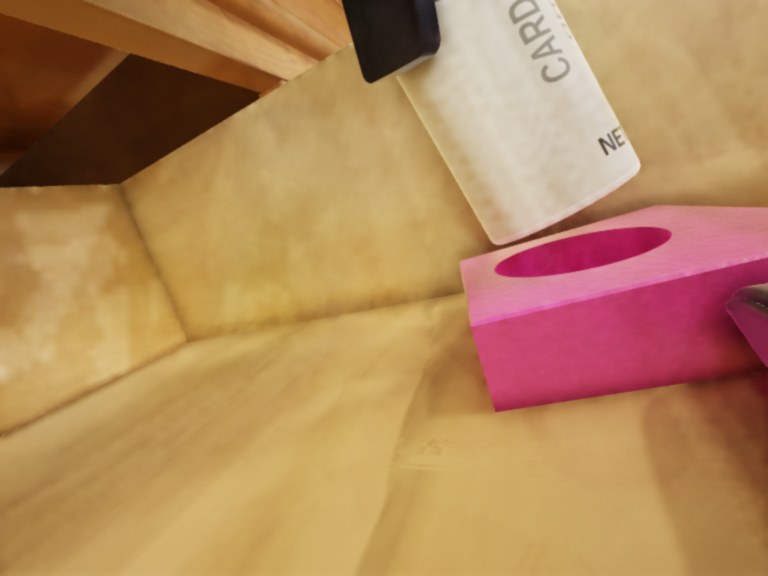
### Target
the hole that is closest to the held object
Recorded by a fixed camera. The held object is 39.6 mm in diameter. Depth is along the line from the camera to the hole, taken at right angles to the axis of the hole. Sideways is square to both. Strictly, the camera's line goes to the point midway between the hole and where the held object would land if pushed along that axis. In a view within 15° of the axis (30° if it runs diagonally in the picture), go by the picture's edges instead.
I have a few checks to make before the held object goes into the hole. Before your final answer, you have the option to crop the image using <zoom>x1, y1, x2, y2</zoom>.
<zoom>328, 0, 768, 440</zoom>
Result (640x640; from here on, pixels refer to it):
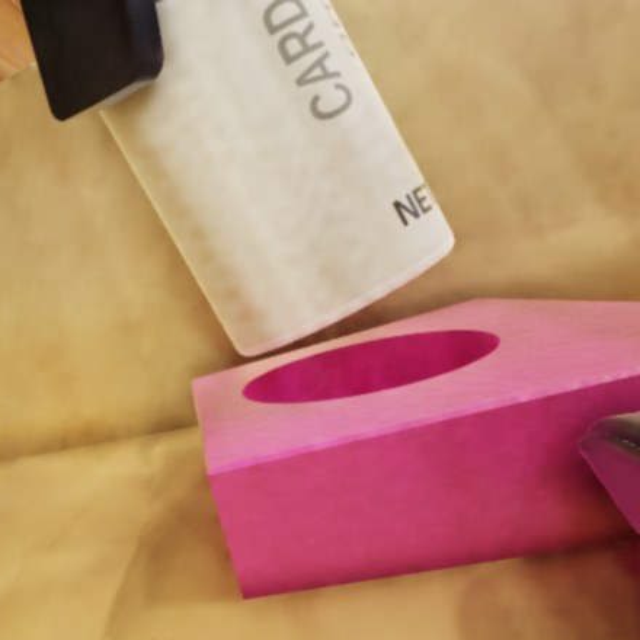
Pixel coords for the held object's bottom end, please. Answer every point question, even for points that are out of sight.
(337,305)
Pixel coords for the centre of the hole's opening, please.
(355,365)
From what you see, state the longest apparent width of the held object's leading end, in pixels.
243
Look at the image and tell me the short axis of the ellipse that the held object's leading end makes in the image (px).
26
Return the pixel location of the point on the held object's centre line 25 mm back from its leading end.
(273,189)
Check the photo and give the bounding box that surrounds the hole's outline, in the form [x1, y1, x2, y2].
[242, 330, 500, 403]
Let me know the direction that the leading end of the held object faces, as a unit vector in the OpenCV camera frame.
[0.52, 0.85, 0.07]
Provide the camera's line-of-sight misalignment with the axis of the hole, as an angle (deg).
77
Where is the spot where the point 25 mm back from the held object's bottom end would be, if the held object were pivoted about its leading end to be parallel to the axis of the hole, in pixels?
(307,171)
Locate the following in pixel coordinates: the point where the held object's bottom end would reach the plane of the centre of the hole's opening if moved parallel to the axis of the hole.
(351,369)
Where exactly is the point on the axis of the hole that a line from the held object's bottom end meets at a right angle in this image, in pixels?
(341,302)
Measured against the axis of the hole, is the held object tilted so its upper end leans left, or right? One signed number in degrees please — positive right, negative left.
-14
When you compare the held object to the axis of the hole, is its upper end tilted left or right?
left
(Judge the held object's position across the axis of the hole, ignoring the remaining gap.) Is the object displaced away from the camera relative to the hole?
No
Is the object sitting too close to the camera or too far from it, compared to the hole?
Too close
